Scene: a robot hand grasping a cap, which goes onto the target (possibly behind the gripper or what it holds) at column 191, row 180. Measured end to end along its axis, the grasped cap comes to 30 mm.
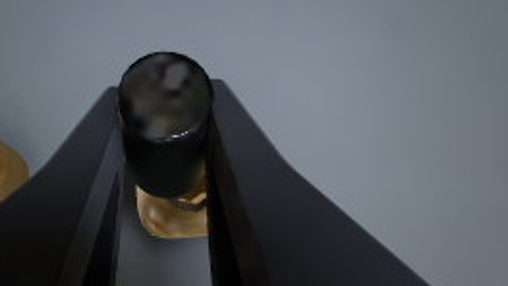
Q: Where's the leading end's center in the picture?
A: (165, 157)

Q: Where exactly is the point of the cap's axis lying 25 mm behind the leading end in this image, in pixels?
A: (165, 105)

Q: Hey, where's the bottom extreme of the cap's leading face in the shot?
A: (166, 200)

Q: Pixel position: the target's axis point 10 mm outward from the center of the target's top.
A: (194, 179)

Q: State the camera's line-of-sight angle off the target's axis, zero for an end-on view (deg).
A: 3°

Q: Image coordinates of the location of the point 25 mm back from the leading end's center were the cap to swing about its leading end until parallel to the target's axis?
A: (166, 151)

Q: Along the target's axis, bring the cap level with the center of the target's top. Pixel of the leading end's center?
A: (165, 159)

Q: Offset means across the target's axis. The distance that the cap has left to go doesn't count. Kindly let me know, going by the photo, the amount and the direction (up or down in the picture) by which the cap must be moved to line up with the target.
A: Down, 4.0 mm

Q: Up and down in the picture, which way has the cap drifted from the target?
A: Up

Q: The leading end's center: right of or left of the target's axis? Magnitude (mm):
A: Left, 5.2 mm

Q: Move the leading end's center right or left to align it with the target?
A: Right

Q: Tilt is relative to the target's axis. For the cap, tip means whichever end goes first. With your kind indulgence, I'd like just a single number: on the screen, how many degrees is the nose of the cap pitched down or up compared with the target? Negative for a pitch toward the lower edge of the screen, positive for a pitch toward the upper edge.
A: -17°

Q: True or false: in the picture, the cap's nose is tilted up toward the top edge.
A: False
